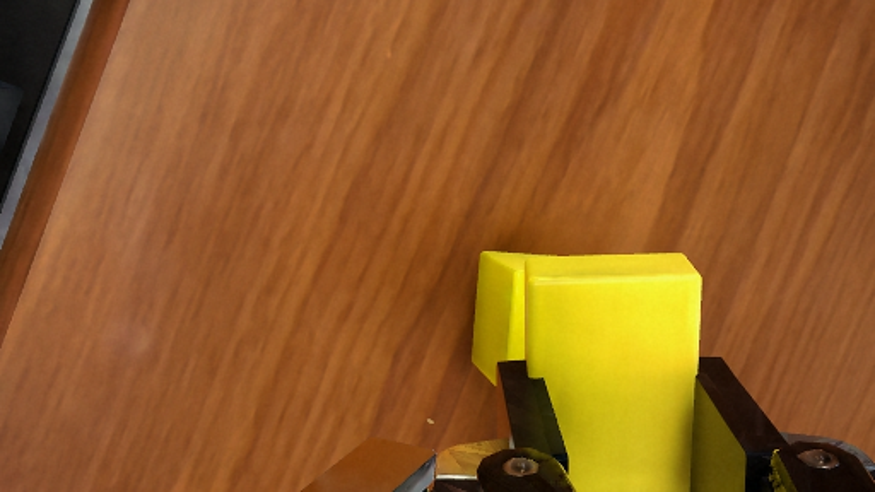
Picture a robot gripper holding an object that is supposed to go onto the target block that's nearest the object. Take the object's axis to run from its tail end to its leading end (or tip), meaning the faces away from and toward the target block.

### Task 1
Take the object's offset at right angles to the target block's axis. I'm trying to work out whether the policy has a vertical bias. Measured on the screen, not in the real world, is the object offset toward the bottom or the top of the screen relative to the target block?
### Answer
Bottom

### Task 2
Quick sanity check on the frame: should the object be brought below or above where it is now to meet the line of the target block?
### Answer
Above

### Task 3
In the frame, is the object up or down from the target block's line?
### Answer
It's down from the line in the frame.

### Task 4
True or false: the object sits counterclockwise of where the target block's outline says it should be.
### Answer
True.

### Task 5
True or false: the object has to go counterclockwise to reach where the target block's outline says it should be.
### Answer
False.

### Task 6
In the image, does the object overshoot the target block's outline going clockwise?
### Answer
No.

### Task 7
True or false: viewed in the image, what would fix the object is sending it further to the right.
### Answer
True

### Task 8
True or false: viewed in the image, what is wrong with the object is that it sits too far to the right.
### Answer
False

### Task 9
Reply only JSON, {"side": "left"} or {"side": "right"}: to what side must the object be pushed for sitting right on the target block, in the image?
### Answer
{"side": "right"}

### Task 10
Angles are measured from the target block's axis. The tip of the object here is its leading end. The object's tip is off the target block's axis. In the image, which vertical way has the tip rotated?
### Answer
Up

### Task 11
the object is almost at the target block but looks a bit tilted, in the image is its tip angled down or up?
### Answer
its tip is angled up.

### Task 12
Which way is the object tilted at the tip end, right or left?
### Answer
Right
